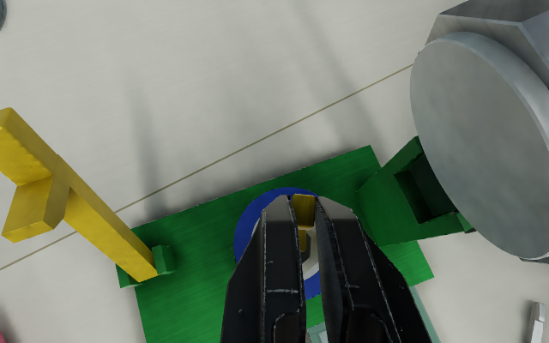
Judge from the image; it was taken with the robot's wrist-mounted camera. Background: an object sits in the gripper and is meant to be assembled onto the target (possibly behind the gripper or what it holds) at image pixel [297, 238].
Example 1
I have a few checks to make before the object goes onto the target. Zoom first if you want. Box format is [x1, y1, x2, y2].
[240, 170, 340, 270]
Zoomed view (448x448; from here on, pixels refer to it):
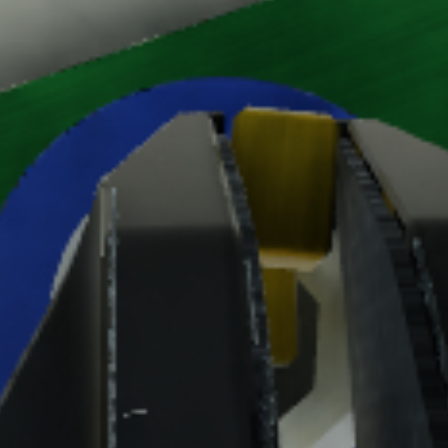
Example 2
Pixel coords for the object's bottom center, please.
[275, 198]
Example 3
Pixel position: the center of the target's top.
[257, 306]
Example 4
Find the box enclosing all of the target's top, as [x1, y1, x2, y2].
[216, 249, 300, 364]
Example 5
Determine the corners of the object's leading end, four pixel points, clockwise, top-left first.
[230, 125], [331, 135], [321, 273], [218, 263]
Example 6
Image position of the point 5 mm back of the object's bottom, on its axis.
[280, 187]
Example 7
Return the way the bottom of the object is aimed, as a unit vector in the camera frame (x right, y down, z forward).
[0.01, 0.30, 0.95]
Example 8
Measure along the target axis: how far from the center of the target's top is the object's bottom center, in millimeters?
Can't tell exactly when looking along the axis: probably 26 to 42 mm. A look from the side would settle it.
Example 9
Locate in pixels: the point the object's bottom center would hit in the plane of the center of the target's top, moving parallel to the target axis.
[251, 249]
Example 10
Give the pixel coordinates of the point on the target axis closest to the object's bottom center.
[284, 270]
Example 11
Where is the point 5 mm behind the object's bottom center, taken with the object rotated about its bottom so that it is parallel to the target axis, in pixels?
[280, 187]
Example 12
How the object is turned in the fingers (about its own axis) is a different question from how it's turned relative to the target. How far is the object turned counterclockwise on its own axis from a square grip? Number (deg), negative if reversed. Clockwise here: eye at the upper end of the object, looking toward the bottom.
-7
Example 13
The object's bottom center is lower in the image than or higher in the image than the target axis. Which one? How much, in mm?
higher, 5.6 mm
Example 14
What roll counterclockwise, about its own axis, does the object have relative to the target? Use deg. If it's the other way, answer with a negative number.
-6
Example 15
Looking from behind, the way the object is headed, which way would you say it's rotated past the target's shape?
Clockwise.
